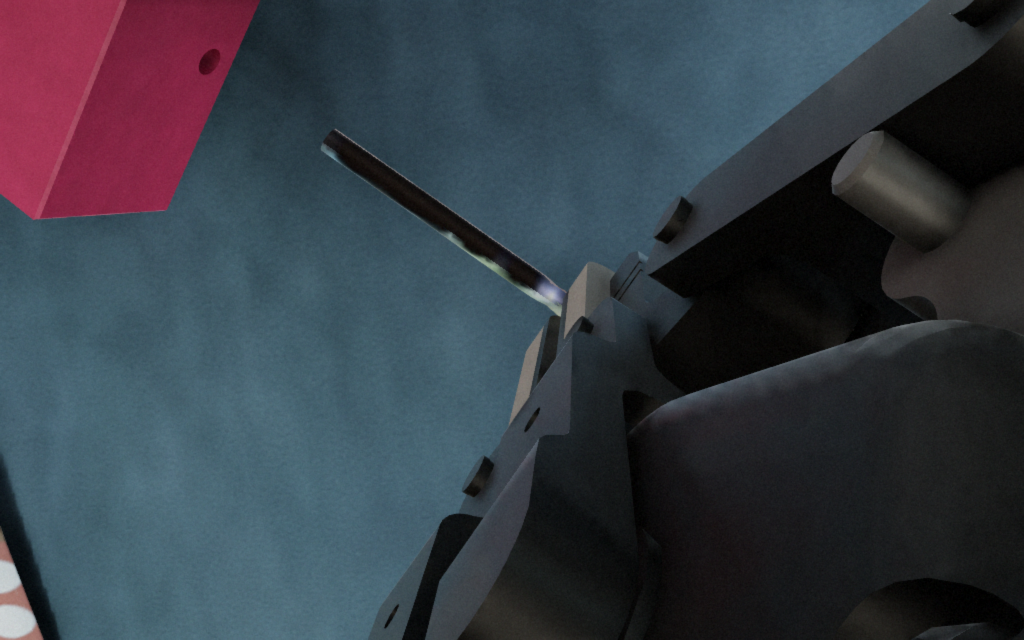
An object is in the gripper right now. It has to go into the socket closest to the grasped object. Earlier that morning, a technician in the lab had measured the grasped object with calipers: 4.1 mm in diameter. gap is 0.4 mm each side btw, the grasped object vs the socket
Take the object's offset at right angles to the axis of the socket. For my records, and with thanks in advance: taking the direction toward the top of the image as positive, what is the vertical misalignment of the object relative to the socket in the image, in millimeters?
+0.7 mm

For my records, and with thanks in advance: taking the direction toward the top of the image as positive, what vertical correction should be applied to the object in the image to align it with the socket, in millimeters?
-0.7 mm

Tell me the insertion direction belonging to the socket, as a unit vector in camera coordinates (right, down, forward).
[-0.79, -0.57, 0.24]

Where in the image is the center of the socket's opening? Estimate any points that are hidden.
(209, 61)

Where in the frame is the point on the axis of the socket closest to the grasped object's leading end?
(334, 149)

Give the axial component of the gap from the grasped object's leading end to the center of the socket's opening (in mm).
27.6

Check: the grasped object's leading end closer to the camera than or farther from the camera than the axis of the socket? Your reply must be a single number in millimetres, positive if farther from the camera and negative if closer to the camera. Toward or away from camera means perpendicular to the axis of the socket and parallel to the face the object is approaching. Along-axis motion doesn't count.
-3.3

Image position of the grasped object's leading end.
(328, 139)

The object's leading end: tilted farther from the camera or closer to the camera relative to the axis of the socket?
Closer

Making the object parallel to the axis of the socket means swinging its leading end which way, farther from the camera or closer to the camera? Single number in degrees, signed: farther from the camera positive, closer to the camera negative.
+11.2

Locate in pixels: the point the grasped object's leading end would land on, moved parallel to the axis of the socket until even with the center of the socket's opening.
(202, 51)
